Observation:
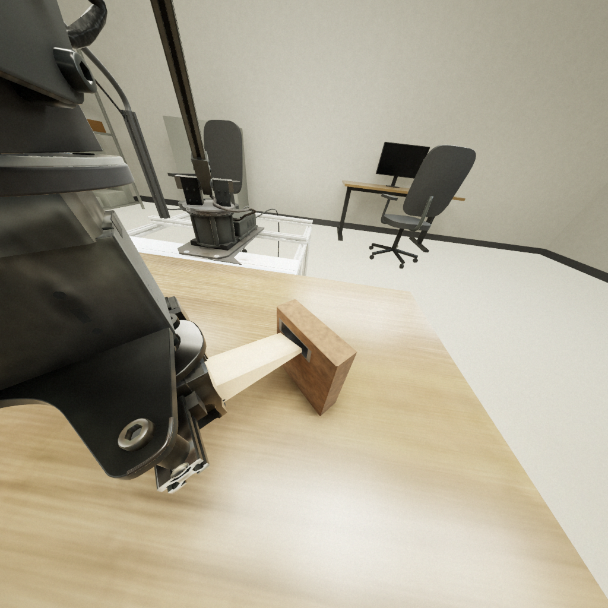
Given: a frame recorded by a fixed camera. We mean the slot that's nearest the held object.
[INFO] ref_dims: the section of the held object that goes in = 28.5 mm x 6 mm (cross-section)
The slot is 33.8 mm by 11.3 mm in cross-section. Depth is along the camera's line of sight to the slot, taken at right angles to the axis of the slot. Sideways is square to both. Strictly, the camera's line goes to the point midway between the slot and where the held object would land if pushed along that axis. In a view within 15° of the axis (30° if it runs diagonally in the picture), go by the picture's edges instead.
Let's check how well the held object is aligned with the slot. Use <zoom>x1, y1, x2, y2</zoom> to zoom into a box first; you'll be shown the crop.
<zoom>210, 280, 350, 420</zoom>
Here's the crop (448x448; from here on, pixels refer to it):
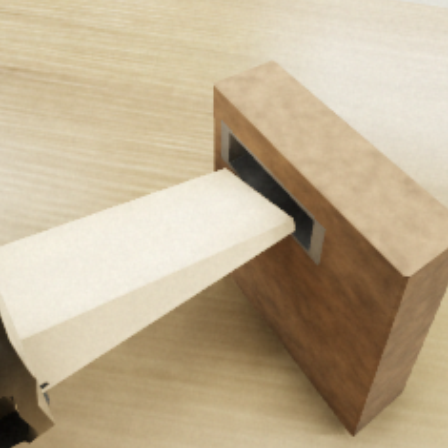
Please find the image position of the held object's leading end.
(259, 196)
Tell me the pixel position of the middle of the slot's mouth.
(267, 188)
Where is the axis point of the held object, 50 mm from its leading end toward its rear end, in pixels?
(52, 296)
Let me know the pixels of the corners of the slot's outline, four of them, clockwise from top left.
(229, 131), (314, 221), (309, 252), (228, 162)
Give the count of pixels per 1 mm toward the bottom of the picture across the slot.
4.2
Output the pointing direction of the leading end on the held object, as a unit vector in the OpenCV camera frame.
[0.78, -0.28, 0.56]
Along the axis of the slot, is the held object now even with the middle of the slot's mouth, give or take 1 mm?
yes
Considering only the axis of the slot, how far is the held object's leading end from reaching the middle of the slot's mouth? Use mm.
0.6 mm
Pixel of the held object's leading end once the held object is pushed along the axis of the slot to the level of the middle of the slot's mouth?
(261, 195)
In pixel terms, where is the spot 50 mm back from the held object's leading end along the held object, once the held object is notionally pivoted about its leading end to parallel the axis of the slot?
(55, 305)
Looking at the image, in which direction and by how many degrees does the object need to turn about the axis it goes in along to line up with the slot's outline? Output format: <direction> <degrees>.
clockwise 15
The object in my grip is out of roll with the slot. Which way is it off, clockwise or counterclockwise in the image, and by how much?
Counterclockwise, by 15°.
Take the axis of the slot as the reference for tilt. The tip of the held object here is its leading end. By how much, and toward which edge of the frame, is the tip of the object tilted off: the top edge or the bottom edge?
2° toward the bottom edge
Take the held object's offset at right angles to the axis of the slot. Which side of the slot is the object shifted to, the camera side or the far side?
The far side, 4.8 mm.
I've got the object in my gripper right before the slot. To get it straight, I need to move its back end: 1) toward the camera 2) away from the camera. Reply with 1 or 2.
2
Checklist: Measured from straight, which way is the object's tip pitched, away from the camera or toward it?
The tip is pitched 2° away from the camera.
